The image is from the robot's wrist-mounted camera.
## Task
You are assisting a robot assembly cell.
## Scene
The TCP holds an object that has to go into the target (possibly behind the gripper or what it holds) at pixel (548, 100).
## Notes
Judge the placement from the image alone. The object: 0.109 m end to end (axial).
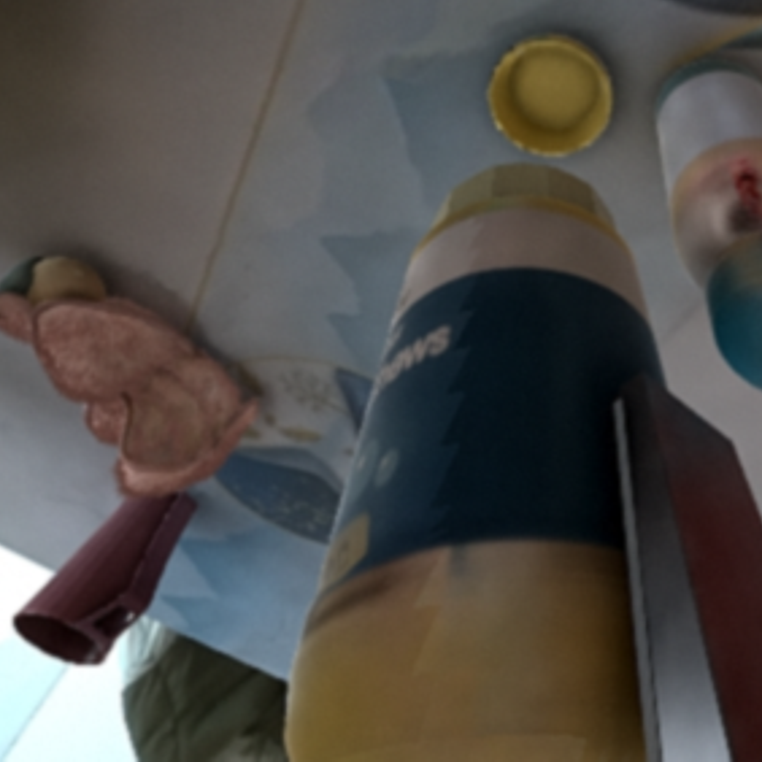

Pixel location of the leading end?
(523, 235)
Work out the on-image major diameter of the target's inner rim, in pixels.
115 px
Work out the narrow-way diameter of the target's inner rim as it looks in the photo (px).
105 px
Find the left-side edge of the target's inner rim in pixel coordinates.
(493, 84)
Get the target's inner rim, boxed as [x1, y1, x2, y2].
[492, 45, 606, 151]
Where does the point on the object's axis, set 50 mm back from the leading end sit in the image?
(522, 389)
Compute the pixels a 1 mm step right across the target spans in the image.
2.1
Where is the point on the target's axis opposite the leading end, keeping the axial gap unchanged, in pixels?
(505, 233)
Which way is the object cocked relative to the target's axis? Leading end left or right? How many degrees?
left, 9.9 deg
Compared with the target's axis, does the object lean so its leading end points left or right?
left
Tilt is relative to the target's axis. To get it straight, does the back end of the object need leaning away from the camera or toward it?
Toward the camera
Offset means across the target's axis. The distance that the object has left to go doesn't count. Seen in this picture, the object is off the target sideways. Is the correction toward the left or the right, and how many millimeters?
Toward the left, 5 mm
